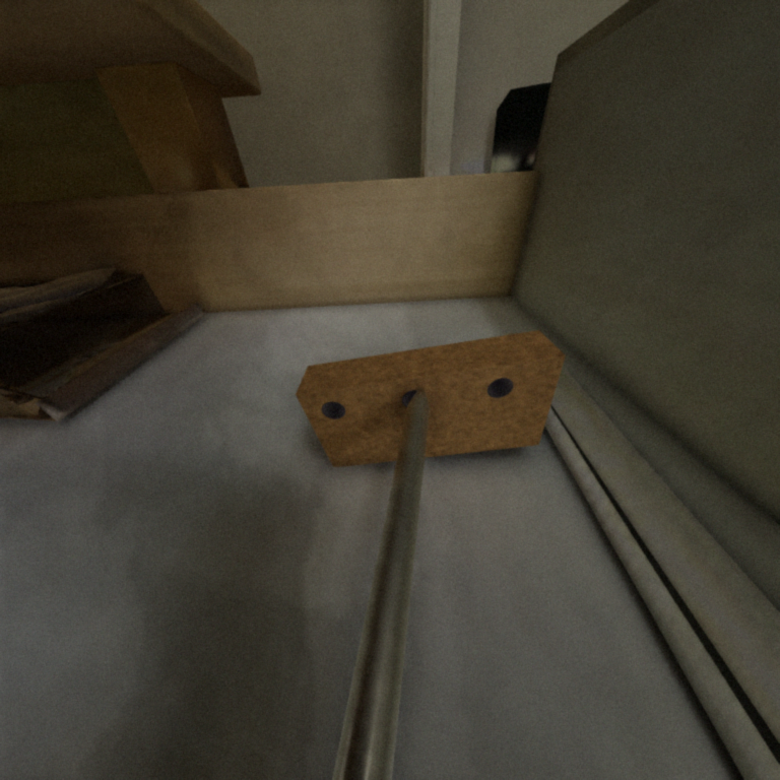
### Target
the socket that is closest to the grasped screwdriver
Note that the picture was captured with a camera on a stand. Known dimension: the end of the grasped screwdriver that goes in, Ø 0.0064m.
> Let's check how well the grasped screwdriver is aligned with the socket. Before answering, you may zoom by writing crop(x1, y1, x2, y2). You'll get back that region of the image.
crop(350, 360, 510, 520)
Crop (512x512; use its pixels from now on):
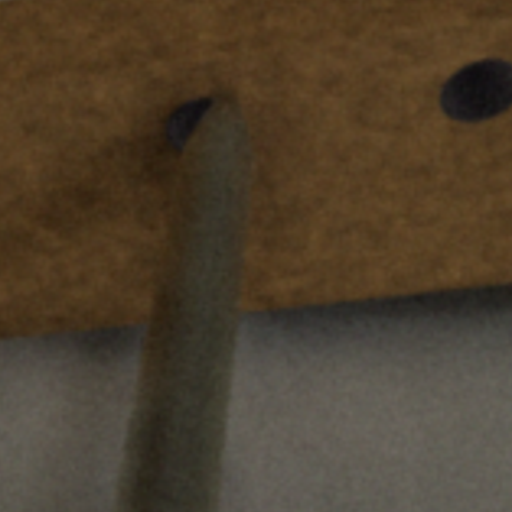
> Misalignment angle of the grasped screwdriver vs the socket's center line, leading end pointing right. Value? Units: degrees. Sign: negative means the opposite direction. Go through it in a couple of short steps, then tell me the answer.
Leading end at (227, 98)
30 mm back along its center line: (187, 373)
If it were straight, that would be at (273, 374)
The difference has a component of 85.4 px left
At about 14.76 px/mm, that's 85.4 / 14.76 = 5.8 mm
Its back end leans asin(5.8 / 30) = 11° that way, so its leading end points right
Answer: 11
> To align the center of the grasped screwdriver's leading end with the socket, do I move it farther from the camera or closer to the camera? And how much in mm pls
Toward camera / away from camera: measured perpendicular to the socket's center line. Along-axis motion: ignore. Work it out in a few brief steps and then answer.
Leading end at (227, 98), socket at (204, 128)
Gap along the axis ≈ 1.6 mm
Pushed straight in, it lands at (225, 88)
Its miss has a component of 37.0 px closer to the camera
Scale that way ≈ 7.65 px/mm
Offset = 37.0 / 7.65 = 4.8 mm
Answer: farther, 4.8 mm
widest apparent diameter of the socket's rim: 73 px
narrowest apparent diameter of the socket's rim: 54 px
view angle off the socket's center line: 41°
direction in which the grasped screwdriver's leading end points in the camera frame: [0.18, -0.63, 0.75]
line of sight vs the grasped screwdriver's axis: 40°
